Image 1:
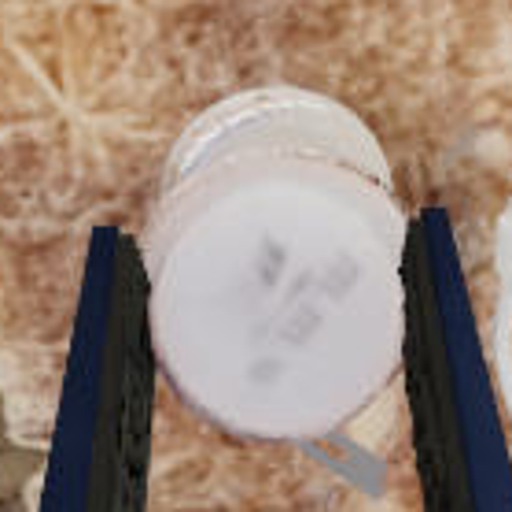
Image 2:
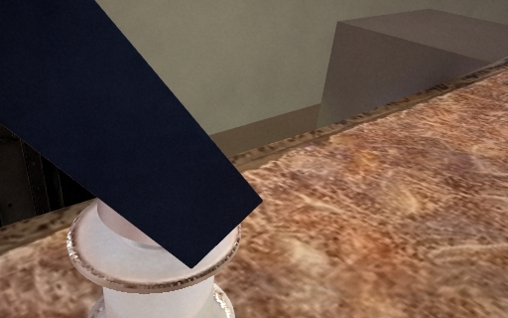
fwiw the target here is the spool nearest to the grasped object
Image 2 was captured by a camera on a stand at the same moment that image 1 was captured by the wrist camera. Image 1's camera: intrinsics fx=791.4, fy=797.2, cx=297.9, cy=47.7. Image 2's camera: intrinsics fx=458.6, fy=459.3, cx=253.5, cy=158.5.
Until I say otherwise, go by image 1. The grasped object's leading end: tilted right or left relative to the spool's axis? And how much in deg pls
Right, 1°
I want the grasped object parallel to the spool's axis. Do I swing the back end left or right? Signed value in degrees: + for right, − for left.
1
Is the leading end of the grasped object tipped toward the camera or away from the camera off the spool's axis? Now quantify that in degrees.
Away, 10°
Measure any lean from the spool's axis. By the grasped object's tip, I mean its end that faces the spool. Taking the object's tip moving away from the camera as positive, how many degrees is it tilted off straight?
10°
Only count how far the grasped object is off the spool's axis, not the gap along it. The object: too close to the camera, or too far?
Too close
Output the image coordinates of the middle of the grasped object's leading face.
x=277, y=296
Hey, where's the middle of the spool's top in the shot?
x=281, y=295
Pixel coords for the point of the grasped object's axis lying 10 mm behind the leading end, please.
x=277, y=318
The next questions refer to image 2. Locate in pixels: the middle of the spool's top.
x=157, y=226
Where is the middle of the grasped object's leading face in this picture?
x=163, y=210
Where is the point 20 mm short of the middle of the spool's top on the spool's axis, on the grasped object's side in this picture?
x=154, y=170
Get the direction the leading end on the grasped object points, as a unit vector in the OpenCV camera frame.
[-0.20, 0.91, 0.37]
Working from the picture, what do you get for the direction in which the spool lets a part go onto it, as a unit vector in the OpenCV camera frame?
[-0.06, 0.88, 0.48]
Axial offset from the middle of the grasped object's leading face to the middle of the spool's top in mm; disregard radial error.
5.0 mm
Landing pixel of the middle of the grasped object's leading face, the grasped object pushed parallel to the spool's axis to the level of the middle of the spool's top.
x=164, y=223
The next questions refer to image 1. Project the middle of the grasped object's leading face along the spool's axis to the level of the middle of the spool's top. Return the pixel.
x=277, y=281
